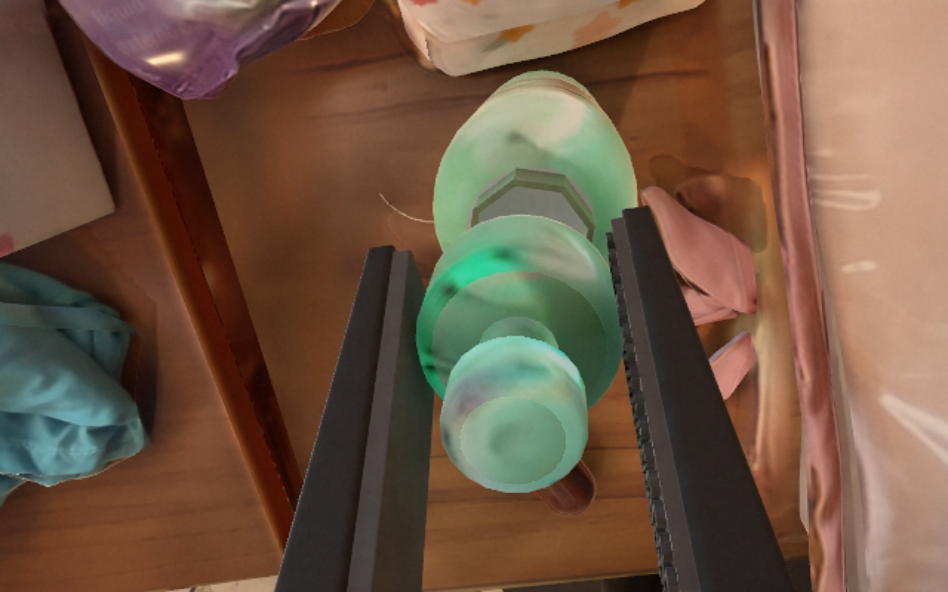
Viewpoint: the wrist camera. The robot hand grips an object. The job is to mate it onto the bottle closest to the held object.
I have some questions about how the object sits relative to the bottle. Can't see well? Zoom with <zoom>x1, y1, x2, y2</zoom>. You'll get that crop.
<zoom>300, 190, 670, 560</zoom>
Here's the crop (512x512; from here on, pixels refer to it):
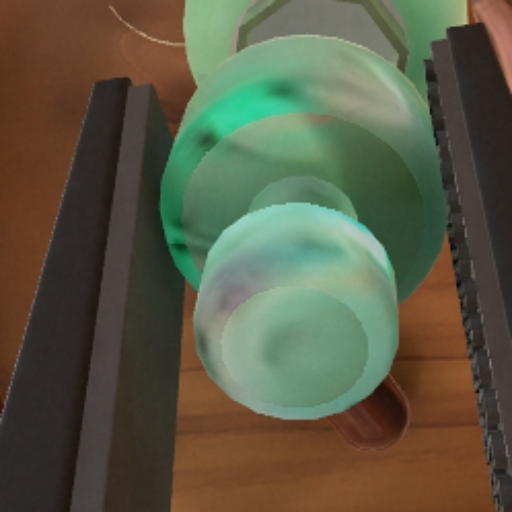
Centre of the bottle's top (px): (317, 73)
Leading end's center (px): (306, 156)
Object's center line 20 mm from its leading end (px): (301, 232)
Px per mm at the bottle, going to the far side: 6.2
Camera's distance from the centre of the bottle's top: 16.1 cm
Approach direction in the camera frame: [0.10, -0.33, 0.94]
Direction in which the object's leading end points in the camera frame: [0.08, -0.42, 0.91]
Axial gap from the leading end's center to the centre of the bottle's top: 29.1 mm
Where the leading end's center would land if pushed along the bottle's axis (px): (314, 93)
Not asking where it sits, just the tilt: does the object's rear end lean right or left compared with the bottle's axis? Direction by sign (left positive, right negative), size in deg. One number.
-2
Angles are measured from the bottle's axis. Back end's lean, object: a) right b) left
a
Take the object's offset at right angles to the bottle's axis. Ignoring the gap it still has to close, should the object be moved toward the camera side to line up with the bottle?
Yes
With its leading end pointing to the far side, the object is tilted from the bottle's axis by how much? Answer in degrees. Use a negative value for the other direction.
-5
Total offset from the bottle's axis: 3.3 mm
